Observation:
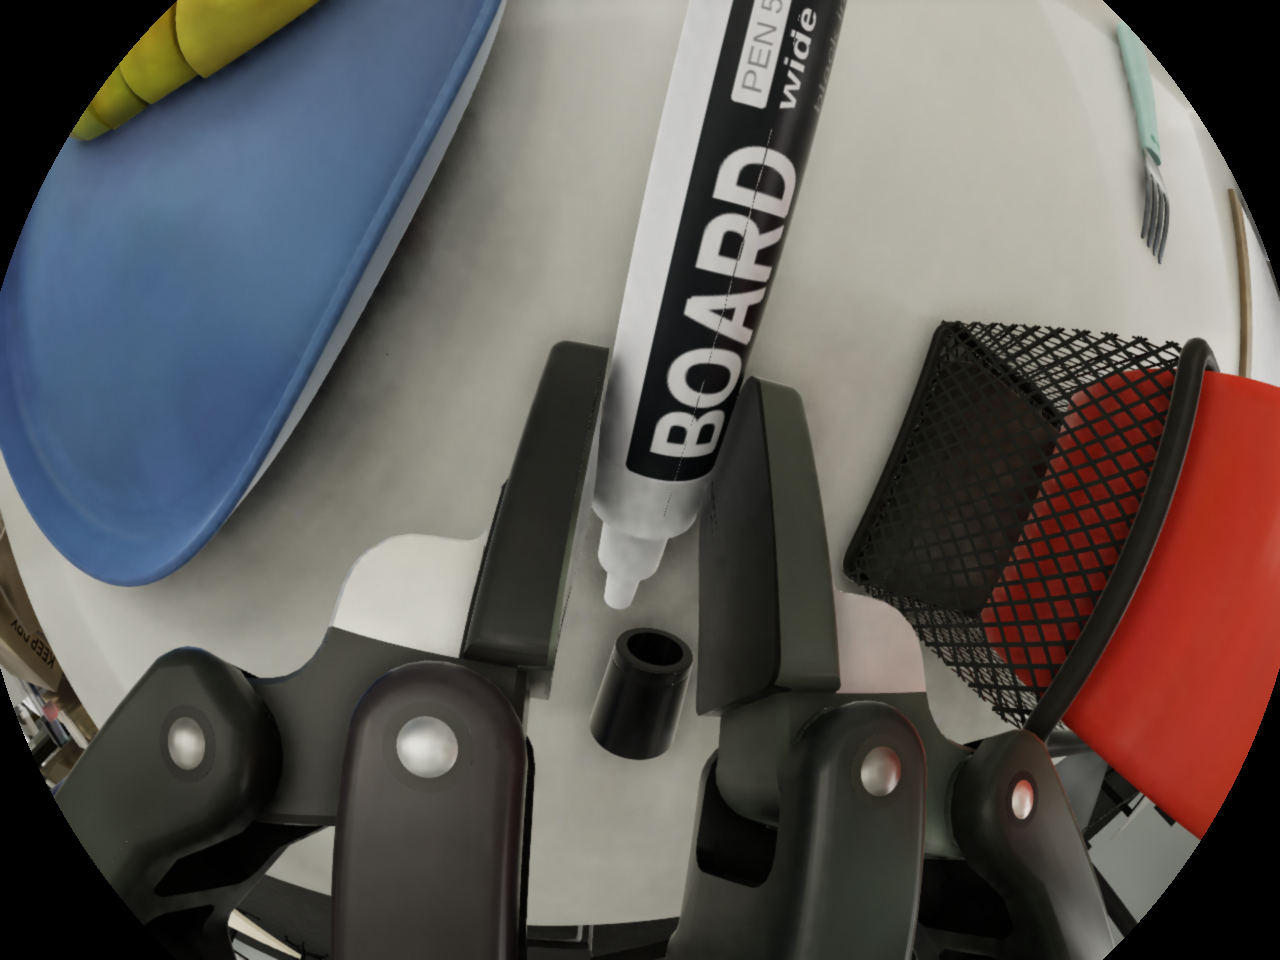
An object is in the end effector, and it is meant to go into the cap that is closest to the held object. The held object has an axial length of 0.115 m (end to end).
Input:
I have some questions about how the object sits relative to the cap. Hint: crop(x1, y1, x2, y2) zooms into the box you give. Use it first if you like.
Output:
crop(430, 440, 750, 760)
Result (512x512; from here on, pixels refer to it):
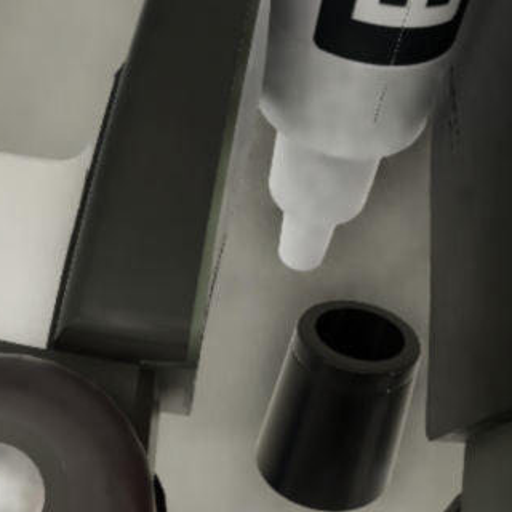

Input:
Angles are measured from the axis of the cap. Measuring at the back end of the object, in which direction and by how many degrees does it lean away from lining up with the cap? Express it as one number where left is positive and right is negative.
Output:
-3°

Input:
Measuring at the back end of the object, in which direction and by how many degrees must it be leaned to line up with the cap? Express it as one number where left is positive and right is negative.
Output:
+3°

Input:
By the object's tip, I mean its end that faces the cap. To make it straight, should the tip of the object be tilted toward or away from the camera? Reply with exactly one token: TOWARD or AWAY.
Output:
TOWARD

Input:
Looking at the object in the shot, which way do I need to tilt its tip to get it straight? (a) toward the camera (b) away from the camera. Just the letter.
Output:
a

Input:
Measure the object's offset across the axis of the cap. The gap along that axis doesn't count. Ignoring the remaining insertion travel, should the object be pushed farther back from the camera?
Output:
No.

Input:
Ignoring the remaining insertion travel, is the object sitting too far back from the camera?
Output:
Yes.

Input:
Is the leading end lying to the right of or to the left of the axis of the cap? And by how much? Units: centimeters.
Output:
0.9 cm left
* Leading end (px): (299, 258)
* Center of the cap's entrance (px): (360, 333)
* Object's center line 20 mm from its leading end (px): (332, 133)
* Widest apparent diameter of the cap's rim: 92 px
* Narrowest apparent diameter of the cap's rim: 49 px
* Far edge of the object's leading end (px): (304, 242)
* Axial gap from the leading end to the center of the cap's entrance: 0.8 cm
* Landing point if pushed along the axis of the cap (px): (288, 310)
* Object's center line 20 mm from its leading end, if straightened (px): (334, 97)
